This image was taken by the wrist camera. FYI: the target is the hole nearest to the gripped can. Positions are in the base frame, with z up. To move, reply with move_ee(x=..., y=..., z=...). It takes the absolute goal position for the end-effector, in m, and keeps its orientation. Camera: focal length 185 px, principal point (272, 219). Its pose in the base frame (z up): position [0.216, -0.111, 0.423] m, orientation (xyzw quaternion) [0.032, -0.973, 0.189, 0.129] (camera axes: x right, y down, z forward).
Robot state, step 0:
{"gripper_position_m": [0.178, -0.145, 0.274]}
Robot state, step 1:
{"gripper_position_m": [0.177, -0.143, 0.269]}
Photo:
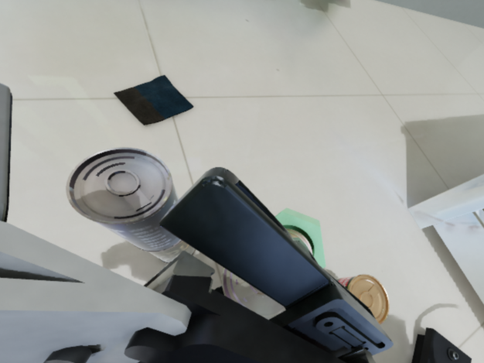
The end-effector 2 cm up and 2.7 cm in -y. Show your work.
Now at [0.177, -0.143, 0.269]
Move by [0.000, -0.027, 0.020]
x: 0.177 + 0.000 = 0.177
y: -0.143 - 0.027 = -0.170
z: 0.269 + 0.020 = 0.289
=> move_ee(x=0.177, y=-0.170, z=0.289)
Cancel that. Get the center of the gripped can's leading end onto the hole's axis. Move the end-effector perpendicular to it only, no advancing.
move_ee(x=0.177, y=-0.143, z=0.269)
